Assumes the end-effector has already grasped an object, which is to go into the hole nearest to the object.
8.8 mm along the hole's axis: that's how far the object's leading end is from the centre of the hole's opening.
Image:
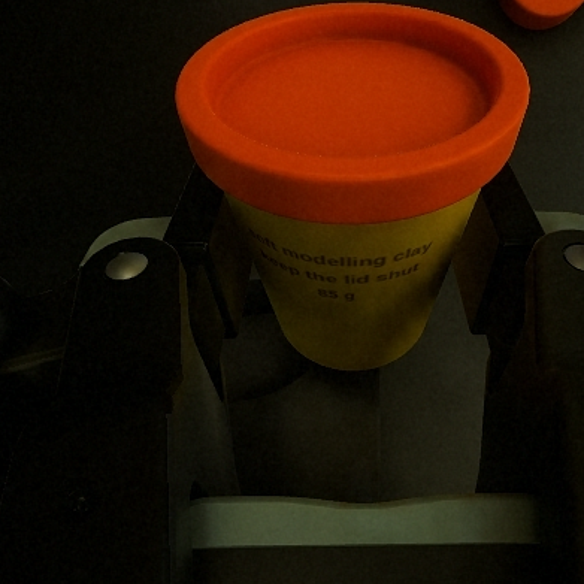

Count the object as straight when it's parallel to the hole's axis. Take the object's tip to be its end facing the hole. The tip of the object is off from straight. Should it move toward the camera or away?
toward
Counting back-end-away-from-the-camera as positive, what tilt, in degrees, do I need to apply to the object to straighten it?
11 degrees
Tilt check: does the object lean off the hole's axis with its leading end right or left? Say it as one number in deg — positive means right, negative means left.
1
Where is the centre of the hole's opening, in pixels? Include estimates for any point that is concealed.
[246, 331]
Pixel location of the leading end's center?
[352, 302]
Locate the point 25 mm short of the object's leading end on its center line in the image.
[351, 224]
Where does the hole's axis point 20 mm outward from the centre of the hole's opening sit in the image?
[230, 268]
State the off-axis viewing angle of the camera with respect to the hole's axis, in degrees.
47°
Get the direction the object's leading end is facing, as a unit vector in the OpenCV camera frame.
[0.02, 0.60, 0.80]
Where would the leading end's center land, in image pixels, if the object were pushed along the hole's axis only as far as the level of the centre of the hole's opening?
[353, 328]
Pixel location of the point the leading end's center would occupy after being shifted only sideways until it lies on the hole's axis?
[240, 305]
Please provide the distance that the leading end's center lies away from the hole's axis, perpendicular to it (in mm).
27.4 mm
